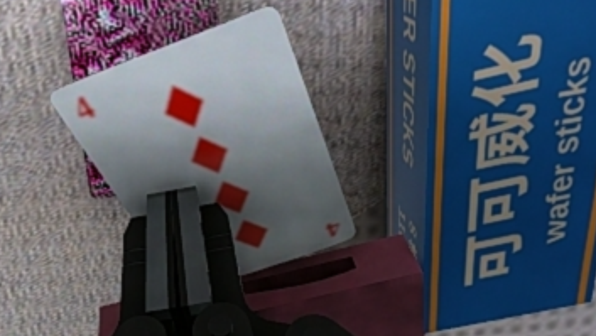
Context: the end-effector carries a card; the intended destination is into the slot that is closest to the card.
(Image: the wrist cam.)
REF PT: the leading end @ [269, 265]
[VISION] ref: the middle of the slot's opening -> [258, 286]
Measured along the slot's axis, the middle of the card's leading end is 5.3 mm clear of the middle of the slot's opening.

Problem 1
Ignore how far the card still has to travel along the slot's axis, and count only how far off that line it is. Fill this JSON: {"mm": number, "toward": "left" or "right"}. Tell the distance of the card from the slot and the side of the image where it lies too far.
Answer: {"mm": 5.3, "toward": "right"}

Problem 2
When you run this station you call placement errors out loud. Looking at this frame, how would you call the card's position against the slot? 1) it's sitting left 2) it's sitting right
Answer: 2
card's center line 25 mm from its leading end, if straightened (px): [254, 213]
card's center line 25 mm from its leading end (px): [243, 216]
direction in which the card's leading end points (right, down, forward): [0.39, 0.73, 0.56]

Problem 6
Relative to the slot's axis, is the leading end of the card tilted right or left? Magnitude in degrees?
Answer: right, 7.5°

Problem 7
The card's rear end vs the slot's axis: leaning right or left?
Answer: left
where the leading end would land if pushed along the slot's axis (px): [272, 275]
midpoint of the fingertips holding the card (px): [179, 230]

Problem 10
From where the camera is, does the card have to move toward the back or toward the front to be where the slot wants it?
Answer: front

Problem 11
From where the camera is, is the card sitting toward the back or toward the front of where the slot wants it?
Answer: back
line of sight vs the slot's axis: 34.4°
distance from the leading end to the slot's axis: 5.8 mm
